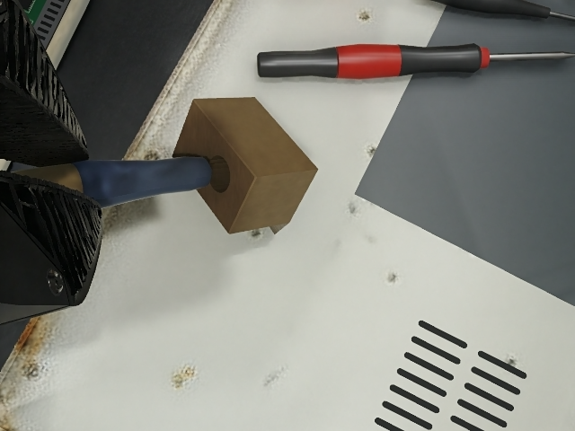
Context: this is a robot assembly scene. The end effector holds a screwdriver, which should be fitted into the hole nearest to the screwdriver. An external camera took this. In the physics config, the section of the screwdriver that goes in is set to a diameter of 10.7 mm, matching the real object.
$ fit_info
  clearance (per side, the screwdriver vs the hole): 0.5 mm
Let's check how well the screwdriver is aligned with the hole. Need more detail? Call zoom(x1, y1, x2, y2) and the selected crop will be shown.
zoom(100, 120, 260, 280)
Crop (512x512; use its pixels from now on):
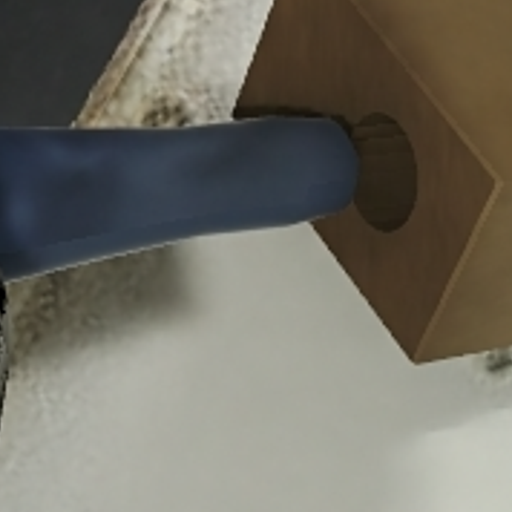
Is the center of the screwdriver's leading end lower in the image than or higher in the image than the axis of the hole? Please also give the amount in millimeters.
1.3 mm higher
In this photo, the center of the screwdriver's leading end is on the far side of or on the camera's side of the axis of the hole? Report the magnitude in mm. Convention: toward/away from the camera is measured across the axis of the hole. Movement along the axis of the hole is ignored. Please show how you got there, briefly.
Leading end at (346, 163), hole at (381, 172)
Gap along the axis ≈ 2.0 mm
Pushed straight in, it lands at (363, 162)
Its miss has a component of 16.9 px away from the camera
Scale that way ≈ 5.93 px/mm
Offset = 16.9 / 5.93 = 2.8 mm
Answer: 2.8 mm to the far side
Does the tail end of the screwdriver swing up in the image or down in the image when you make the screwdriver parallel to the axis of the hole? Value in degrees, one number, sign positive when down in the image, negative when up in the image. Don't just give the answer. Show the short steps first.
Leading end at (346, 163)
30 mm back along its center line: (67, 196)
If it were straight, that would be at (72, 194)
The difference has a component of 1.1 px down in the image
At about 11.18 px/mm, that's 1.1 / 11.18 = 0.1 mm
Its tail end leans asin(0.1 / 30) = 0° that way
Answer: 0
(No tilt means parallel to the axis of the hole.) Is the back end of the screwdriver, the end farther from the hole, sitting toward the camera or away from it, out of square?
Away from it
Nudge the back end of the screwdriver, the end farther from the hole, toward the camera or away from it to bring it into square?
Toward the camera
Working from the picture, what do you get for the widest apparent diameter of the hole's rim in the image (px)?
119
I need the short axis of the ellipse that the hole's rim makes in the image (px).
70
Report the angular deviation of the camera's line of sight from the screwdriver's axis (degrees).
57
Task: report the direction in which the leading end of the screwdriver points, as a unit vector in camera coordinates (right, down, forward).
[0.76, -0.14, 0.63]
